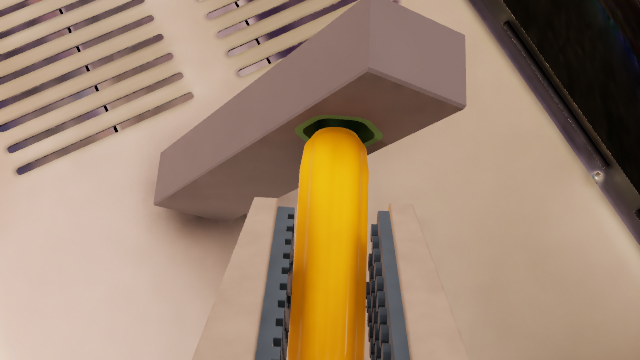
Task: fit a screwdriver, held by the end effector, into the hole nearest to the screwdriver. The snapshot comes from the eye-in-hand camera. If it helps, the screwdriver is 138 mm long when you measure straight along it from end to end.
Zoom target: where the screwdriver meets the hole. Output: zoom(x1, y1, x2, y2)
zoom(230, 20, 570, 360)
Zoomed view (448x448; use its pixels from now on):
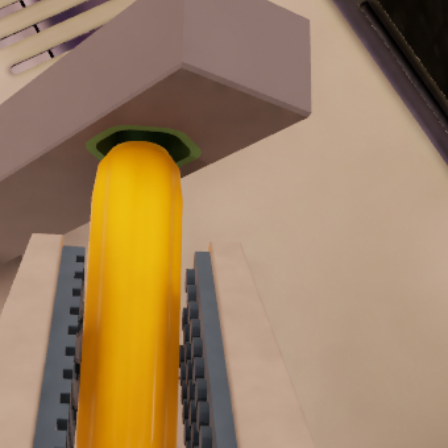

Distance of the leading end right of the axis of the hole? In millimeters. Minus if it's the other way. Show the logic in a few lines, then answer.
Leading end at (139, 152), hole at (143, 149)
Gap along the axis ≈ 0.4 mm
Pushed straight in, it lands at (139, 150)
Its miss has a component of 3.6 px left
Scale that way ≈ 6.53 px/mm
Offset = 3.6 / 6.53 = 0.6 mm
Answer: -0.6

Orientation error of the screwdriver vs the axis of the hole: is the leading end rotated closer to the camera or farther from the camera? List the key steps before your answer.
If it were straight, the screwdriver would be seen about 66° from end-on
It's seen about 62° from end-on
Its tail end leans 66 - 62 = 4° closer to the camera, so its leading end points farther from the camera
Answer: farther

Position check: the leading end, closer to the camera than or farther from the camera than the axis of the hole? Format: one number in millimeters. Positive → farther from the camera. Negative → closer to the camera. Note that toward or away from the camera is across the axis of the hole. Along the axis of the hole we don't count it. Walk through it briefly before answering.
Leading end at (139, 152), hole at (143, 149)
Gap along the axis ≈ 0.4 mm
Pushed straight in, it lands at (139, 150)
Its miss has a component of 0.5 px farther from the camera
Scale that way ≈ 2.69 px/mm
Offset = 0.5 / 2.69 = 0.2 mm
Answer: 0.2

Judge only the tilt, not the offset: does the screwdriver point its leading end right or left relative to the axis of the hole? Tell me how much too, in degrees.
0°
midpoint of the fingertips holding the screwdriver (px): (132, 315)
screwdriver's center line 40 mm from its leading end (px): (126, 412)
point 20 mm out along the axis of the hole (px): (137, 274)
